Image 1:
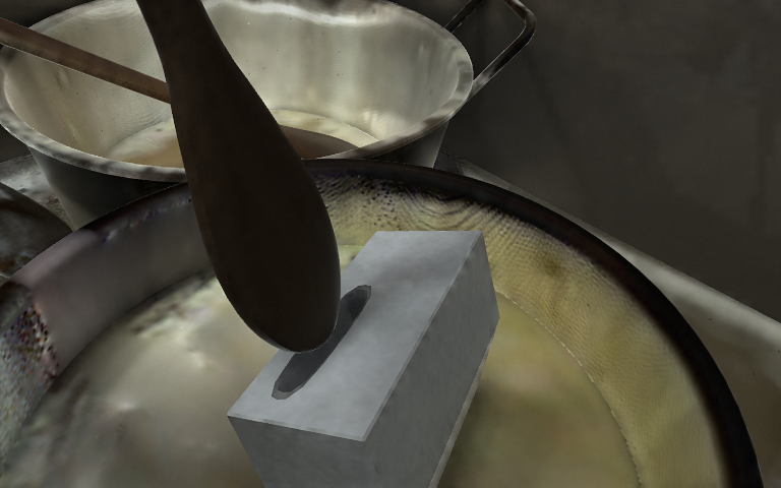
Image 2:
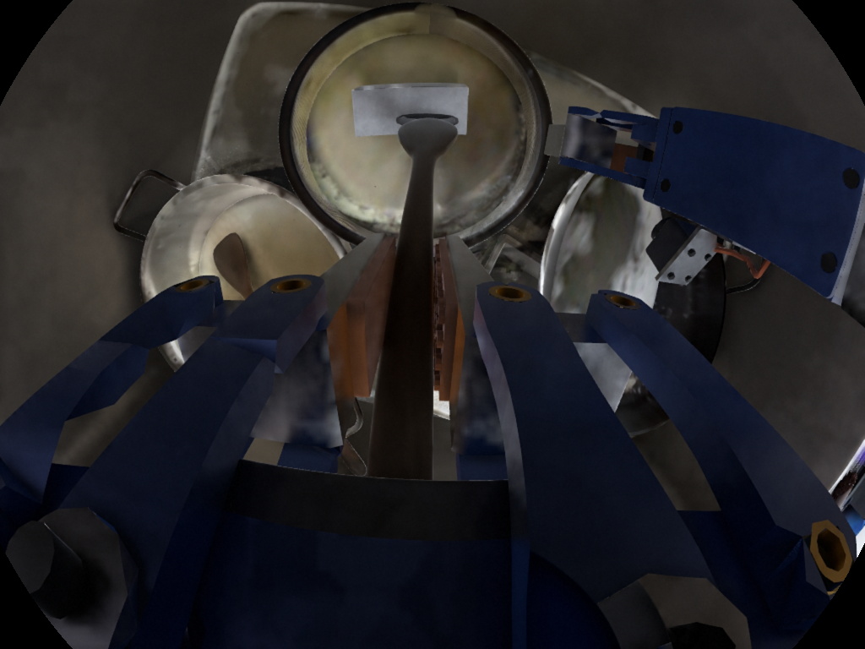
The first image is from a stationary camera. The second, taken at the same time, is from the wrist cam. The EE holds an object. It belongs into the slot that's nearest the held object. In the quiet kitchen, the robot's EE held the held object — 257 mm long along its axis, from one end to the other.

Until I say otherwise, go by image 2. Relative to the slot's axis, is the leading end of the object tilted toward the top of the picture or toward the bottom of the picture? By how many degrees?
5.1° up
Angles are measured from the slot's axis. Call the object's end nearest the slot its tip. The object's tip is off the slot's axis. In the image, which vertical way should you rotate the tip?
Down
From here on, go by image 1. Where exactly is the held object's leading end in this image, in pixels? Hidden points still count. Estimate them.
[322, 339]
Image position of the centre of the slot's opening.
[326, 335]
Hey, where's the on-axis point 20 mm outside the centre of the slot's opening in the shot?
[301, 270]
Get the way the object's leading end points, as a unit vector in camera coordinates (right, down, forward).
[0.32, 0.85, 0.41]
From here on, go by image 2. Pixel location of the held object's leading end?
[429, 120]
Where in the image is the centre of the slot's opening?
[427, 120]
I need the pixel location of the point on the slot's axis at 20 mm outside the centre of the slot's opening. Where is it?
[426, 125]
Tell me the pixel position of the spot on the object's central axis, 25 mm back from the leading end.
[428, 130]
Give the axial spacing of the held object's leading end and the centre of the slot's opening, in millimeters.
0.2
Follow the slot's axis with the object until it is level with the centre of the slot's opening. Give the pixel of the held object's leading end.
[429, 120]
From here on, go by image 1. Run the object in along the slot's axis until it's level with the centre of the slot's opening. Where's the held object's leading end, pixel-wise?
[323, 339]
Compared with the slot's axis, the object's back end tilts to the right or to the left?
left
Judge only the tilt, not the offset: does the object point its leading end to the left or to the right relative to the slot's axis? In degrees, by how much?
3.2° right
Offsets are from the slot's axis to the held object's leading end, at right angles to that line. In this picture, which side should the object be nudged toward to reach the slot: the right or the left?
It should be nudged toward the right.
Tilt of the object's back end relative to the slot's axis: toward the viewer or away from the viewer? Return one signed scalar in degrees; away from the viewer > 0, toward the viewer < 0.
4.0
